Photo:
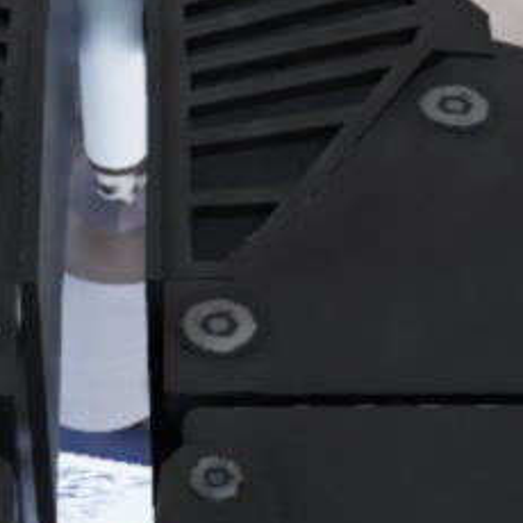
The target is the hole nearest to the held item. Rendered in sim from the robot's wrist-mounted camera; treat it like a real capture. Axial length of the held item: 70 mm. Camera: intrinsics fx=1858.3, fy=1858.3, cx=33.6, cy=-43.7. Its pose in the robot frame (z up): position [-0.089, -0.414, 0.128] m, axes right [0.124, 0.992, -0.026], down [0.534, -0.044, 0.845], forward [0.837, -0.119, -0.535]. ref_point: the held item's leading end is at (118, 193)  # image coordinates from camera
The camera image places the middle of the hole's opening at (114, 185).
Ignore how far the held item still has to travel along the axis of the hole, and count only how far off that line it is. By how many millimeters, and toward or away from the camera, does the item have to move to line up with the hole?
2.0 mm away from the camera.

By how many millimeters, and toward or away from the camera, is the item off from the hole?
2.0 mm toward the camera.

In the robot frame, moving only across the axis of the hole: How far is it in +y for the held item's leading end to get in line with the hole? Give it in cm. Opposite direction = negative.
-0.04

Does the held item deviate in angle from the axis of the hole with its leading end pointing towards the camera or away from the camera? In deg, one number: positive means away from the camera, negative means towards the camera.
-17

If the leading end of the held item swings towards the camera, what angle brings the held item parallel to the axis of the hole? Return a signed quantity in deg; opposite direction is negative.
-17

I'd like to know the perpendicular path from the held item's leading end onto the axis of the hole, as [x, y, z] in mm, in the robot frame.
[-0.1, -0.4, -2.0]

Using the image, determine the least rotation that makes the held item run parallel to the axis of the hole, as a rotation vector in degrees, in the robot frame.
[2, 17, -5]

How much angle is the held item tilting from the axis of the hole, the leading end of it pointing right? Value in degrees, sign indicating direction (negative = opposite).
+7

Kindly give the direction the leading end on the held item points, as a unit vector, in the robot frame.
[0.95, -0.05, 0.30]
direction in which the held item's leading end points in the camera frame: [0.06, 0.77, 0.64]
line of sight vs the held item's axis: 43°
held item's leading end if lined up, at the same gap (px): (115, 175)
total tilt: 18°
